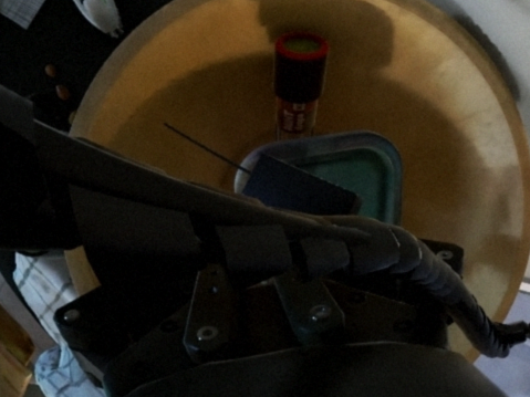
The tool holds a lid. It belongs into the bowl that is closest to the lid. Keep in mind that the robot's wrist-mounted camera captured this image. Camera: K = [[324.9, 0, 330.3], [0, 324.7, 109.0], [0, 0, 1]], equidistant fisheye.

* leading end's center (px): (323, 214)
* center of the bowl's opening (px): (311, 207)
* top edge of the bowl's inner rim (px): (313, 43)
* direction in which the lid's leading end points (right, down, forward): [-0.30, -0.17, 0.94]
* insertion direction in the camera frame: [-0.25, 0.22, 0.94]
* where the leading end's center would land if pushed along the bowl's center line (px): (307, 207)
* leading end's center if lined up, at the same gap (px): (329, 214)
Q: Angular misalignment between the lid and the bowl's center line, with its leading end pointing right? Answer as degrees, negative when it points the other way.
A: -4
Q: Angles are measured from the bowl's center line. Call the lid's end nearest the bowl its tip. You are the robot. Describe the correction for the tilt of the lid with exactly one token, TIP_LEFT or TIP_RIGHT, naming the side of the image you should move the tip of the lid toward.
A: TIP_RIGHT
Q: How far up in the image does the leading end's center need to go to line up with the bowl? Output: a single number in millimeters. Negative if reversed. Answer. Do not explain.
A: -0.3
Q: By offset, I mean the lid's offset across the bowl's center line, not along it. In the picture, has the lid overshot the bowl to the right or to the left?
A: It has overshot to the left.
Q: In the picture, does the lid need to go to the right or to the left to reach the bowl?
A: It needs to go to the right.
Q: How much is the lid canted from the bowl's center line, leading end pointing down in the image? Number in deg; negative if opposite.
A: -22
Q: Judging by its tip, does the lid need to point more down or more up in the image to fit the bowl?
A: down
